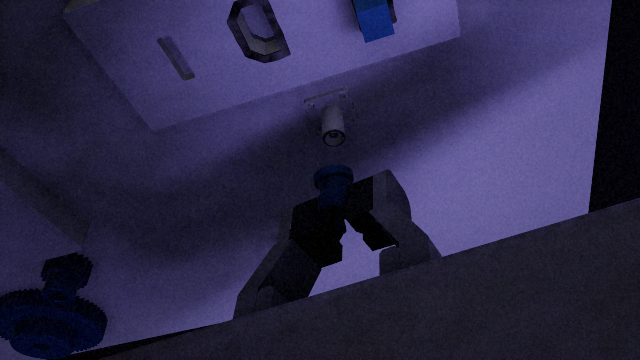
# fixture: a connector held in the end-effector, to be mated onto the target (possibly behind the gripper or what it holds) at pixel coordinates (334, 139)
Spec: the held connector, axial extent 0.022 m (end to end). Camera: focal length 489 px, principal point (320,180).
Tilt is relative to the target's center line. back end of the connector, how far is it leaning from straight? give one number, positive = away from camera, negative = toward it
+13°
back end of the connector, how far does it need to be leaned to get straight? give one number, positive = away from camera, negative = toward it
-13°
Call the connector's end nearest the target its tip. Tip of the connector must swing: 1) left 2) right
2
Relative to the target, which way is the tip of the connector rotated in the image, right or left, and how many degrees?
Left, 3 degrees
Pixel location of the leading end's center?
(332,174)
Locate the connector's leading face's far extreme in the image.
(333,184)
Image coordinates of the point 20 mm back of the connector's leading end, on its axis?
(340,227)
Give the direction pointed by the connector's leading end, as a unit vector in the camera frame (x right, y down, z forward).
[-0.11, -0.86, 0.50]
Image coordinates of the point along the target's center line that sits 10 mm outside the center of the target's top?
(335,158)
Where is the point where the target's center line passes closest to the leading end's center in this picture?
(337,174)
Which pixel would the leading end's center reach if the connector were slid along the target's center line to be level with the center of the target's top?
(329,139)
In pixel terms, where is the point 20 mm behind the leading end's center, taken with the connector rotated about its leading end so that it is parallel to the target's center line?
(336,220)
